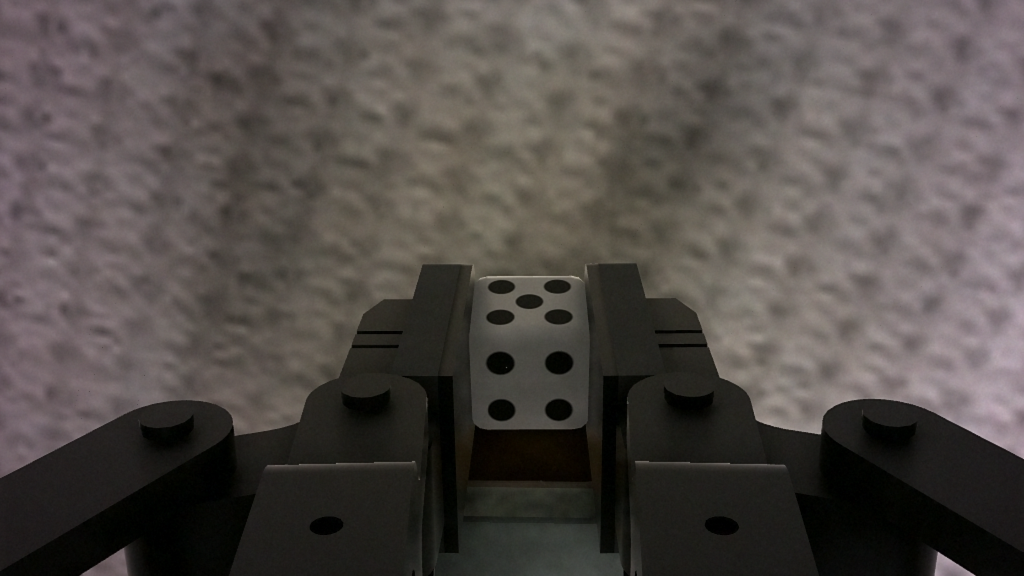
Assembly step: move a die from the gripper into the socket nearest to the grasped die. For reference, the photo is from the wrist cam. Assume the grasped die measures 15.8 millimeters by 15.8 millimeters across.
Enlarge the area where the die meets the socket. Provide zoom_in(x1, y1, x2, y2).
zoom_in(380, 250, 670, 540)
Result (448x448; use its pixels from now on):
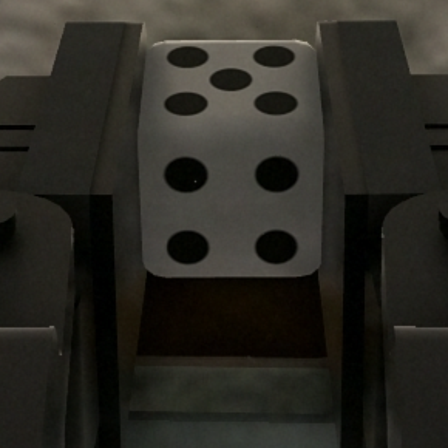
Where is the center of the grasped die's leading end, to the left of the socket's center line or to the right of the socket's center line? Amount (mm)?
Right, 0.3 mm
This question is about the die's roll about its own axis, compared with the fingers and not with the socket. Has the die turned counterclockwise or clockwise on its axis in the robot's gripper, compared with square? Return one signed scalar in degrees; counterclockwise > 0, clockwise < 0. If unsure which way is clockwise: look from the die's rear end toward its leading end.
0
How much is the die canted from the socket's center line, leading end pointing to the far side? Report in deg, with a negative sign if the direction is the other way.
+15
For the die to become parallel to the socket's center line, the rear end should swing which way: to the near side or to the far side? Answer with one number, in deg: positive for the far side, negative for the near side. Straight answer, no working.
+15
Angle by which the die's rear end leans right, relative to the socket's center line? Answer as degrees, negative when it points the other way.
0
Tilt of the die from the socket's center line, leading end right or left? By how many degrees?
0°
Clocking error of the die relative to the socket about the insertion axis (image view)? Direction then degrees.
CCW 2 deg
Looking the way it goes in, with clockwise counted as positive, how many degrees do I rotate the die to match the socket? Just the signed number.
+2
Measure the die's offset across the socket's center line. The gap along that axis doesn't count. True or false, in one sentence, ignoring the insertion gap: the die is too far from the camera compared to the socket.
True, it is too far from the camera.
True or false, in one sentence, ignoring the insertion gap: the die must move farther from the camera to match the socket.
False, it must not move farther from the camera.
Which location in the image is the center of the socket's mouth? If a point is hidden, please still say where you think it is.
(229, 307)
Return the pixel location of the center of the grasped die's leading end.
(232, 230)
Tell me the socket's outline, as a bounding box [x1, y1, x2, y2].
[105, 261, 345, 358]
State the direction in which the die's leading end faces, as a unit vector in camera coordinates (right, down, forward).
[0.02, 0.85, 0.52]
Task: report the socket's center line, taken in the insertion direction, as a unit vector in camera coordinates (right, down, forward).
[0.01, 0.96, 0.29]
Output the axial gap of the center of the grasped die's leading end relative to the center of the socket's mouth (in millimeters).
5.4 mm
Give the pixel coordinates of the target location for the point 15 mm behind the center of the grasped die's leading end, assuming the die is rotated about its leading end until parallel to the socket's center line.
(231, 68)
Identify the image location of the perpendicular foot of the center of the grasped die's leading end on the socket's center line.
(228, 249)
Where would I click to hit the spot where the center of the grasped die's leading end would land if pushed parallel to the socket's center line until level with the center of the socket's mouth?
(232, 286)
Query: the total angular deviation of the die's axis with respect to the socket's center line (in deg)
15°
